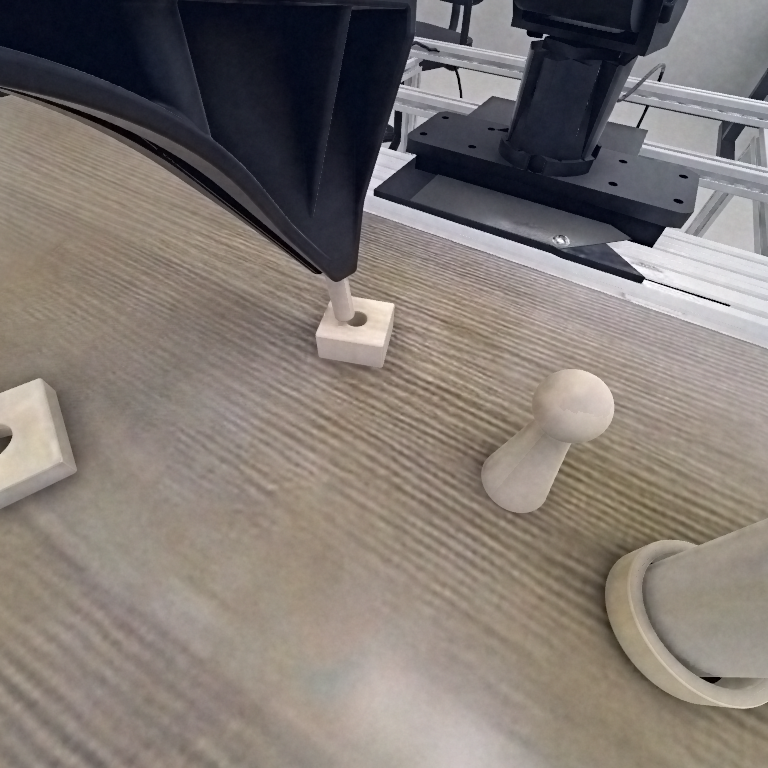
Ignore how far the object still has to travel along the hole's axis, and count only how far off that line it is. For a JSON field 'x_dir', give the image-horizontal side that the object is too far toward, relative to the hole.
left
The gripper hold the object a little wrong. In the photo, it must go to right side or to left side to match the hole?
Right side
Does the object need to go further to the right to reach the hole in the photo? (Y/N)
Y
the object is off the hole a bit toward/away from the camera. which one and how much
toward, 1.8 mm
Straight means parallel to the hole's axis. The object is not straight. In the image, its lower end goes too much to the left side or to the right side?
right
